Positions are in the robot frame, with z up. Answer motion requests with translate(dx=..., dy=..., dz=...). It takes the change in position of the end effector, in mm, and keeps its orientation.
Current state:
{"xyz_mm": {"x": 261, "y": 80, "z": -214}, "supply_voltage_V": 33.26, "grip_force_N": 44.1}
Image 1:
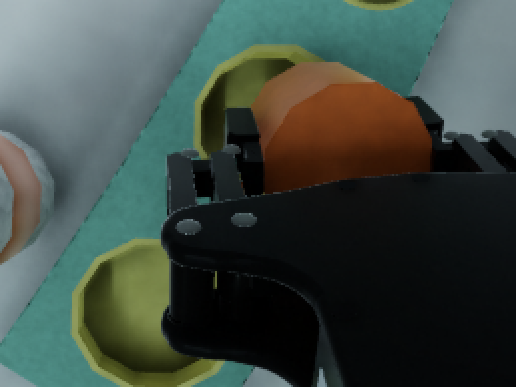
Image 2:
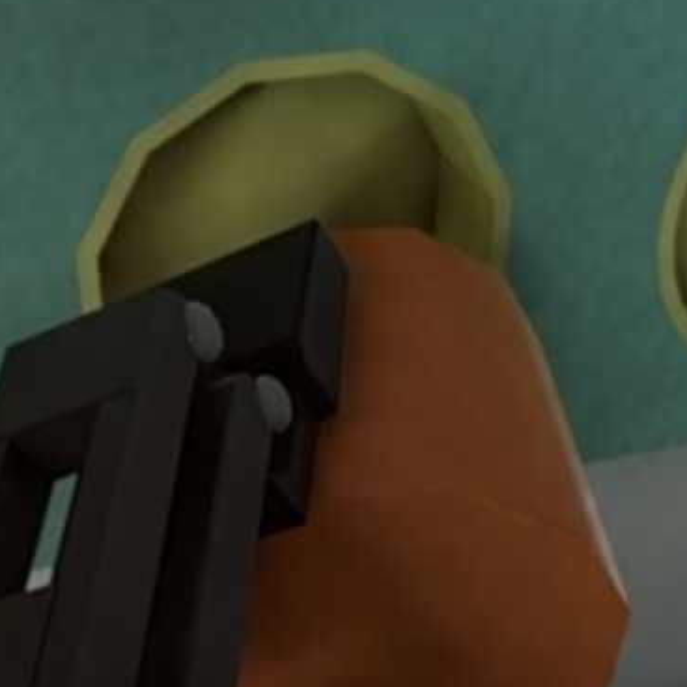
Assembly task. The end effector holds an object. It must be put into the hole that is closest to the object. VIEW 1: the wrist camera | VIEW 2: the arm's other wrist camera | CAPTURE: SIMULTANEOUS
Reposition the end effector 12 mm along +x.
translate(dx=12, dy=0, dz=0)
